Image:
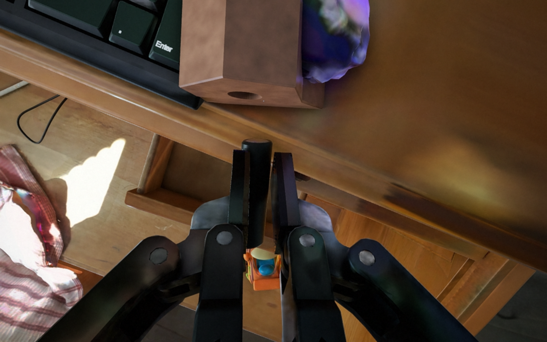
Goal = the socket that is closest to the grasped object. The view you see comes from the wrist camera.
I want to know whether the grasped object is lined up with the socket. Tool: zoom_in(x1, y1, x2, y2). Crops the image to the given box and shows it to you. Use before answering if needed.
zoom_in(160, 20, 420, 280)
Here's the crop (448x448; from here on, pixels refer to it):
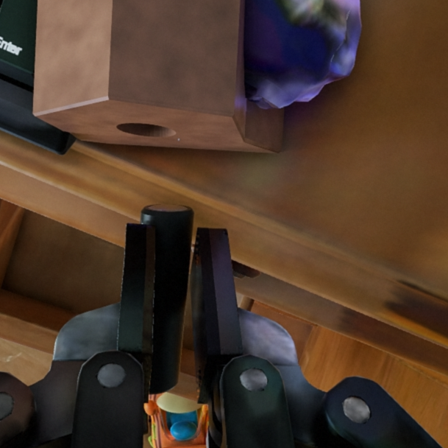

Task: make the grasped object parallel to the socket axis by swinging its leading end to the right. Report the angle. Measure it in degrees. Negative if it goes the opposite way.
0

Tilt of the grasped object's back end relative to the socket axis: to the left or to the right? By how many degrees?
0°

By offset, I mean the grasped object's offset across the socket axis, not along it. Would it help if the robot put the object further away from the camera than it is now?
Yes

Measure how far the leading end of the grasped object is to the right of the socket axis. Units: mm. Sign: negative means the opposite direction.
6.4

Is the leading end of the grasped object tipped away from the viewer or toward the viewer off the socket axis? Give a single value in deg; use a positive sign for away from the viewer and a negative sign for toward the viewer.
-14

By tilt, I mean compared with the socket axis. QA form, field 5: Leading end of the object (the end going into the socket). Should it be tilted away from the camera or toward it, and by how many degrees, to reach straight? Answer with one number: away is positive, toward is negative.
14°

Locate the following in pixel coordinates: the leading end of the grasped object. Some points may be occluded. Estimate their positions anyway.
(168, 206)

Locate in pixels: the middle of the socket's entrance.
(146, 130)

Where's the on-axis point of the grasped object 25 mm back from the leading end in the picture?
(163, 300)

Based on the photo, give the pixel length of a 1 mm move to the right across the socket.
3.9

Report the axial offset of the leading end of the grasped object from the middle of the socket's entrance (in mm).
19.2

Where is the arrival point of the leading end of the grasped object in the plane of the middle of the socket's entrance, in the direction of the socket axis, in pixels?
(172, 130)

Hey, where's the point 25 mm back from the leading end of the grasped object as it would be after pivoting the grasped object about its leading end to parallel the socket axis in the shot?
(163, 305)

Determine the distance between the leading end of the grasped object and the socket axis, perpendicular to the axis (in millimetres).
6.8

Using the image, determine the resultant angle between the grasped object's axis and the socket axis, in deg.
14
